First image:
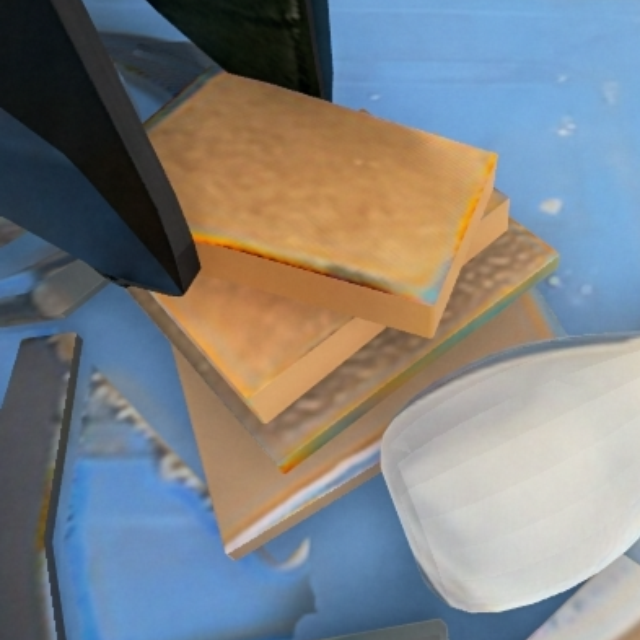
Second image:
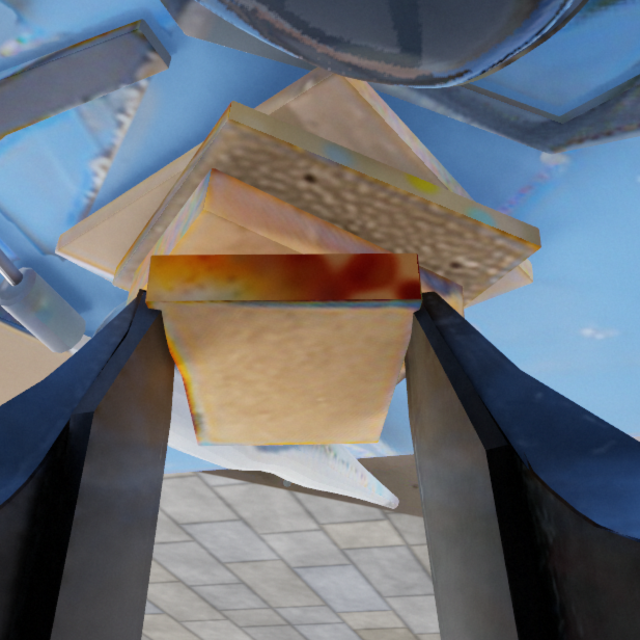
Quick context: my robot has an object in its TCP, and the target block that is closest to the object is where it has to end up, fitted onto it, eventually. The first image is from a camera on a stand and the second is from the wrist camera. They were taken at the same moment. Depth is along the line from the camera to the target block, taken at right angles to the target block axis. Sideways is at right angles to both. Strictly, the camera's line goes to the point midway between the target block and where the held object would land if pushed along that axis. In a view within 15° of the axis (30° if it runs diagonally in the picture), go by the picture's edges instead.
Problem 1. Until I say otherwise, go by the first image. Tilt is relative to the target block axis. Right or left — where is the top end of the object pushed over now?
It is pushed over to the right.

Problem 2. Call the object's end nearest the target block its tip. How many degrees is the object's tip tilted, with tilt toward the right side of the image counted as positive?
-6°

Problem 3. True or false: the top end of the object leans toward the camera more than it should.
False

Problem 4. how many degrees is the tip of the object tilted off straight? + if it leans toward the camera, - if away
+2°

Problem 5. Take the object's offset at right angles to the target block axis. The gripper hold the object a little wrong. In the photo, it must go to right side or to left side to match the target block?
Right side
